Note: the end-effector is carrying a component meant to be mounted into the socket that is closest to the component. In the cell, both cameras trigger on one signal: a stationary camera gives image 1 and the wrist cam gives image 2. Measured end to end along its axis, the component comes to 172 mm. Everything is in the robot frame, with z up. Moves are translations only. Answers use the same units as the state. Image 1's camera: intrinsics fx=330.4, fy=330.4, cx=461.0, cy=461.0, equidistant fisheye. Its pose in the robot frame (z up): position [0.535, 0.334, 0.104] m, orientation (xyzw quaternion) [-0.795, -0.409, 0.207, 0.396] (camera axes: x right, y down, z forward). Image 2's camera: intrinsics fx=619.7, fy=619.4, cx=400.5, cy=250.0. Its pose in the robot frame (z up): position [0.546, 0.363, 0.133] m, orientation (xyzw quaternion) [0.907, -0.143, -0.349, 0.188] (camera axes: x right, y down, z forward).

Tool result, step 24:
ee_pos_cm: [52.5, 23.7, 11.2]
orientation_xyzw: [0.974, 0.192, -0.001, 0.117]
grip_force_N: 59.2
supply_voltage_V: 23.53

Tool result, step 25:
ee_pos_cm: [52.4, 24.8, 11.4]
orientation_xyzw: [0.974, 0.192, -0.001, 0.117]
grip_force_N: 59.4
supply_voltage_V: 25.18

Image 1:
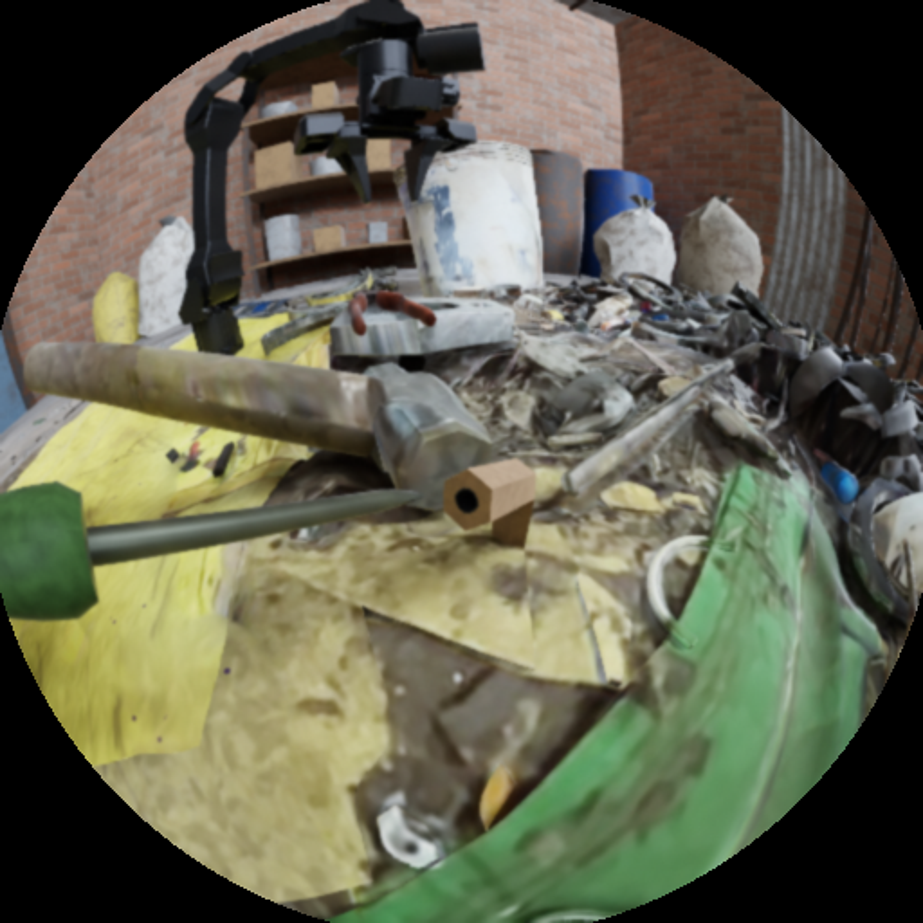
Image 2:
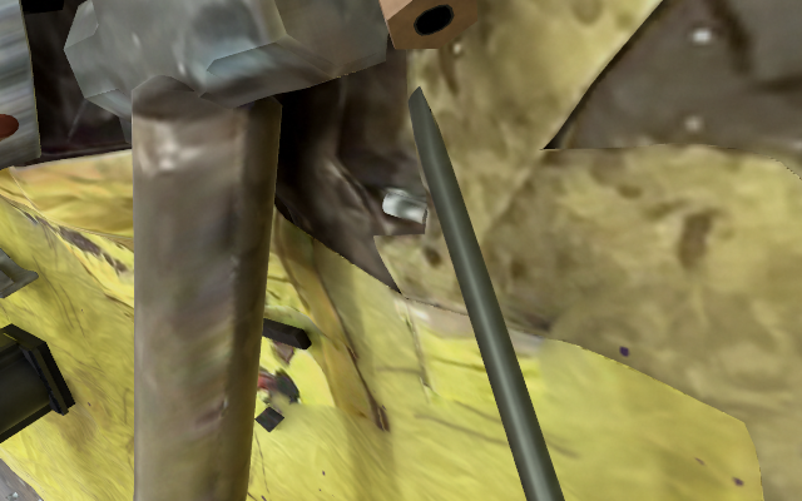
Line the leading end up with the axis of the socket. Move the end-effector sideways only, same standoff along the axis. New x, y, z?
[53.4, 25.2, 11.6]
